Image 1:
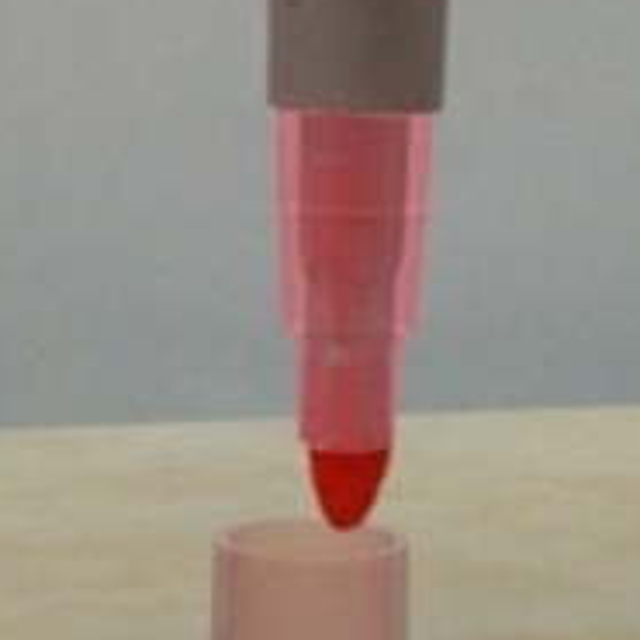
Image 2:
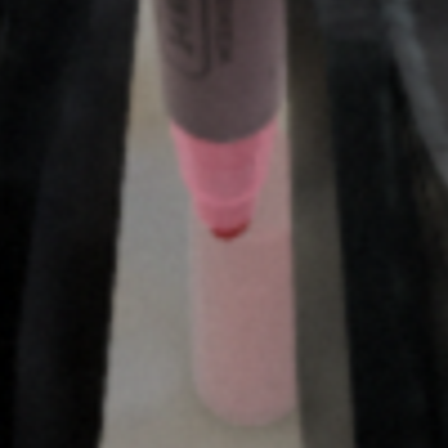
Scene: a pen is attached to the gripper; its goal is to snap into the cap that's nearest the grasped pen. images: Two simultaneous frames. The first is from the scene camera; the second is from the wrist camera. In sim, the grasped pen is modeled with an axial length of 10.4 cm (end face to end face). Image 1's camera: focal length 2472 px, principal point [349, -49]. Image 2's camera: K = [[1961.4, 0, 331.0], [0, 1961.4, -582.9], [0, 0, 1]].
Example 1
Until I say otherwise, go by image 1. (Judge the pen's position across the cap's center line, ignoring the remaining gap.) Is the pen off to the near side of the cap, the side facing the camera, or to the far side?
near

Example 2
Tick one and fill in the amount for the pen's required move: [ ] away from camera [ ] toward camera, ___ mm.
Away from camera, 6 mm

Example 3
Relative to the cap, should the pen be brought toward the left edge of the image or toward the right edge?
It should be brought toward the left edge.
